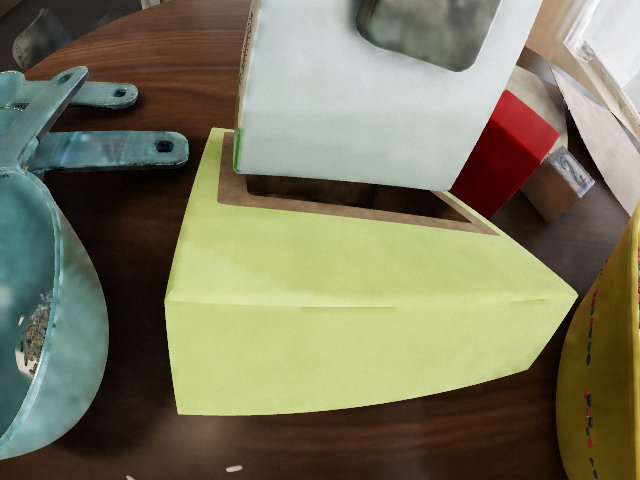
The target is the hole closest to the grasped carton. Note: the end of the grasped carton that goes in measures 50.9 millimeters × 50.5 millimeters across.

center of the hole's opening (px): [341, 170]
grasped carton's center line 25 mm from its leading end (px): [355, 40]
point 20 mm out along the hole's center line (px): [359, 99]
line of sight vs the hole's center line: 76 degrees
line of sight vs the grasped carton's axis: 66 degrees
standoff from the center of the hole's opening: 10.2 mm
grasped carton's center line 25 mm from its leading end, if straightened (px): [351, 40]
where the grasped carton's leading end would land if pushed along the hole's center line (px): [321, 164]
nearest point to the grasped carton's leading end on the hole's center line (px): [350, 134]
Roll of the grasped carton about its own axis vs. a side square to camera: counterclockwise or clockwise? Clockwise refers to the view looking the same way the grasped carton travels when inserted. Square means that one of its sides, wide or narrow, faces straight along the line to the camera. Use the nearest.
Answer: counterclockwise
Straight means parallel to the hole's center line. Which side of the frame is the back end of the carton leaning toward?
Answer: Right
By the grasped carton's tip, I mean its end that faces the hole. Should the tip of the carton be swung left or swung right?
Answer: It should be swung right.
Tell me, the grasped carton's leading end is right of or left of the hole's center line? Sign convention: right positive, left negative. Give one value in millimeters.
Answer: -5.7
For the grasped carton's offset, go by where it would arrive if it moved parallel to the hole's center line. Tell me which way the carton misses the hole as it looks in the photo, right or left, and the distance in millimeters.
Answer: Left, 5.7 millimeters
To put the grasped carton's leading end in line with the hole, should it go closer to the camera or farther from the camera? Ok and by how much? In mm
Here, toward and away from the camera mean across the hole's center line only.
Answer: closer, 0.9 mm
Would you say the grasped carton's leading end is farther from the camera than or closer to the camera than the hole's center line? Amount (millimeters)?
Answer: farther, 0.9 mm
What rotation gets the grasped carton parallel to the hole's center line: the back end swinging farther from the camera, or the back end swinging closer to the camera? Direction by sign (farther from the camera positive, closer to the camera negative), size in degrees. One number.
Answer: 17
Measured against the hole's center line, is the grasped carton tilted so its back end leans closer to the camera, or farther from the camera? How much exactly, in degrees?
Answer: closer, 17 degrees
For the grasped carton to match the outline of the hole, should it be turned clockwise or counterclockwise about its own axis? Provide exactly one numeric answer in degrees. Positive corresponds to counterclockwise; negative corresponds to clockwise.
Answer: -1
